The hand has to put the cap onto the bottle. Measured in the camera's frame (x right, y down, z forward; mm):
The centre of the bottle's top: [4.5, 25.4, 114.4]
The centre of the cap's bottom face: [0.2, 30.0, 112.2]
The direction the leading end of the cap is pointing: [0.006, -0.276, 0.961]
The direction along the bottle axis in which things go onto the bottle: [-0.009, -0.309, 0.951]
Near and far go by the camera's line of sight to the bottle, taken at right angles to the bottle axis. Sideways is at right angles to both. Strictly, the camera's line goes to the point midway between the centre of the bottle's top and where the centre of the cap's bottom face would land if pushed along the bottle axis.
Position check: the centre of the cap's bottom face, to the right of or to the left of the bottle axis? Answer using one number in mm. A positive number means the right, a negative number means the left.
-4.5
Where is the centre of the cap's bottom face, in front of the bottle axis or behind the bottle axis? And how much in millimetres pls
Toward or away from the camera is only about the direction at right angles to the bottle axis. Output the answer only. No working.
3.5 mm behind
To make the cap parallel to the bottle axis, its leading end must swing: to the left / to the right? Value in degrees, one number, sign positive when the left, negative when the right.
1
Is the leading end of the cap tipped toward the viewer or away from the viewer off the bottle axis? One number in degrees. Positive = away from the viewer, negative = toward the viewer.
2
